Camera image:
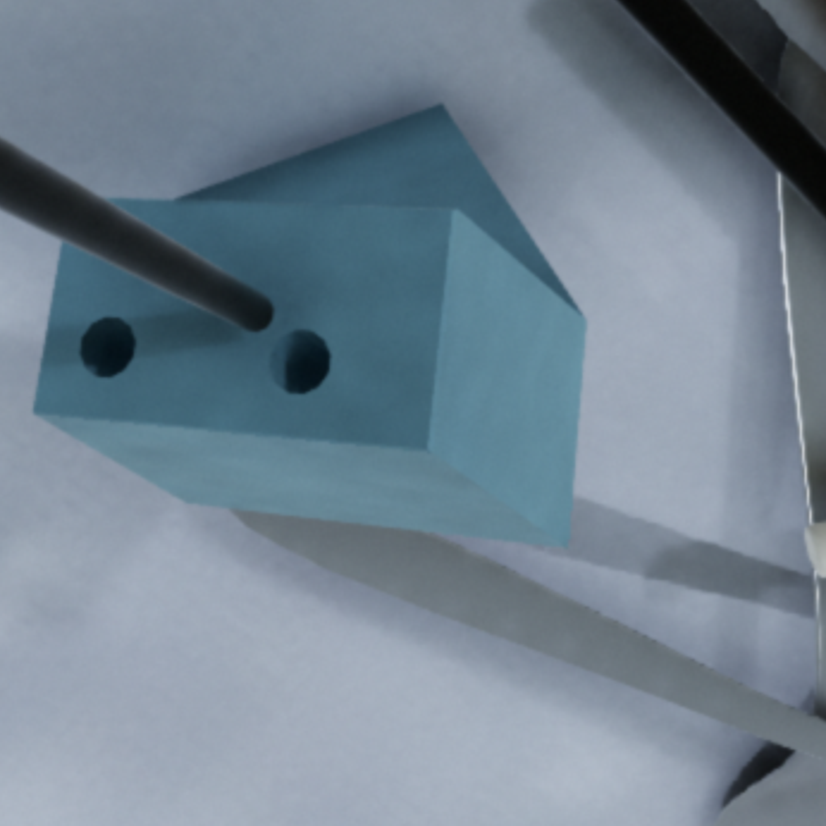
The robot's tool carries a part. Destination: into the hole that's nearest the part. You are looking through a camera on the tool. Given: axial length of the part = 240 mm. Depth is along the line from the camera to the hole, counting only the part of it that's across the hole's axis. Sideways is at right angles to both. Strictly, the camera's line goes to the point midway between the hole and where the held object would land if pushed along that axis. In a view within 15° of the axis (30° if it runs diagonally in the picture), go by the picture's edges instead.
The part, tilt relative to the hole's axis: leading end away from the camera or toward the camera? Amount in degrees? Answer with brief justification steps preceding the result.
If it were straight, the part would be seen about 31° from end-on
It's seen about 20° from end-on
Its tail end leans 31 - 20 = 11° toward the camera, so its leading end points away from the camera
So: Away, 11°

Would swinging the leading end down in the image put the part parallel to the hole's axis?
Yes

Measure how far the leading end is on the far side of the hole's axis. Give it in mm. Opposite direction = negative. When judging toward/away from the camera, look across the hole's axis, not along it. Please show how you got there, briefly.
Leading end at (256, 313), hole at (299, 361)
Gap along the axis ≈ 3.1 mm
Pushed straight in, it lands at (268, 321)
Its miss has a component of 48.2 px away from the camera
Scale that way ≈ 8.15 px/mm
Offset = 48.2 / 8.15 = 5.9 mm
So: 5.9
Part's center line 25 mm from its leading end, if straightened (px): (152, 238)
